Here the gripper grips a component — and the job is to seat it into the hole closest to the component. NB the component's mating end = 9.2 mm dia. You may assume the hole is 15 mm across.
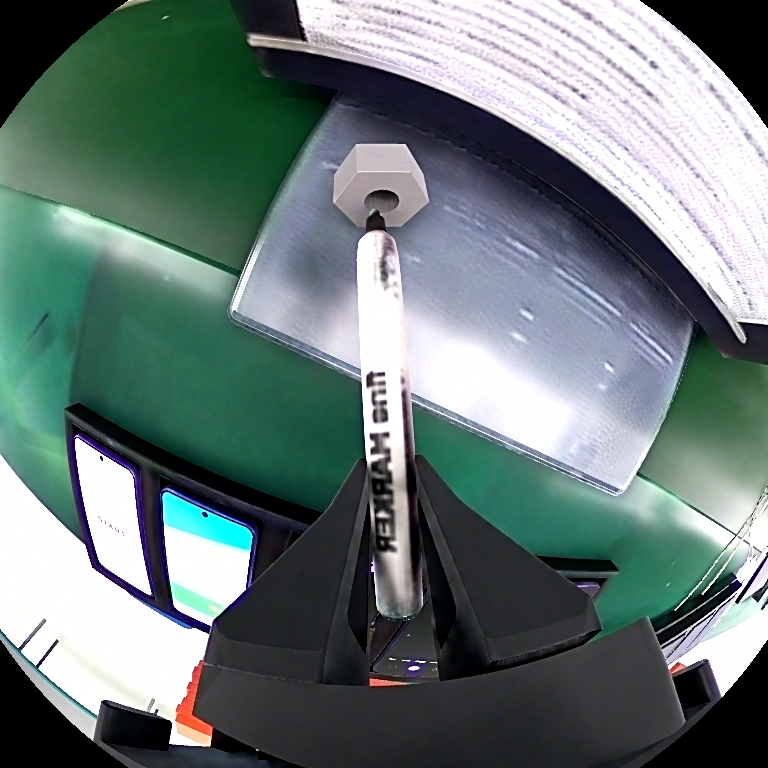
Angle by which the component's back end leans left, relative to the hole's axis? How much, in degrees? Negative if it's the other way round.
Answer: 0

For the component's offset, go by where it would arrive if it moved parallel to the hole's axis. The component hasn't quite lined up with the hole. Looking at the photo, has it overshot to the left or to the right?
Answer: It has overshot to the left.

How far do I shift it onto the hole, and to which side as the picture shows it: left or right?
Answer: 3.3 mm to the right

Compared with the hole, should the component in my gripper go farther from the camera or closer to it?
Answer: It should go closer to the camera.

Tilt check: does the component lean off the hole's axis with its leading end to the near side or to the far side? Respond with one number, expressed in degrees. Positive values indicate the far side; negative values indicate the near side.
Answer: -1

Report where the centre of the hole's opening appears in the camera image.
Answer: (381, 201)

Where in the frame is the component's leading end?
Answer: (374, 209)

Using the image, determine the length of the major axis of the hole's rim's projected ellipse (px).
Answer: 35

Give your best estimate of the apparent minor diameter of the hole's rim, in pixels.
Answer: 23

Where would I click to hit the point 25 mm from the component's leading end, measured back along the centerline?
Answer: (377, 255)

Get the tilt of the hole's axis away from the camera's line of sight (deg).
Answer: 46

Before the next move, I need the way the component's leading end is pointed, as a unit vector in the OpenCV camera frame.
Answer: [-0.06, -0.98, 0.18]

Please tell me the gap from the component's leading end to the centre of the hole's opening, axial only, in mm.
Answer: 3.0

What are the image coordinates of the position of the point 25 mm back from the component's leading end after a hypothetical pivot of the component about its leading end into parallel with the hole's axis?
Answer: (377, 255)

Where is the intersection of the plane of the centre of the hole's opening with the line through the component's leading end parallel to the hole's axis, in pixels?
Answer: (374, 204)

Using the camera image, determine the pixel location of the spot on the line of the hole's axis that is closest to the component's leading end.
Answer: (382, 206)
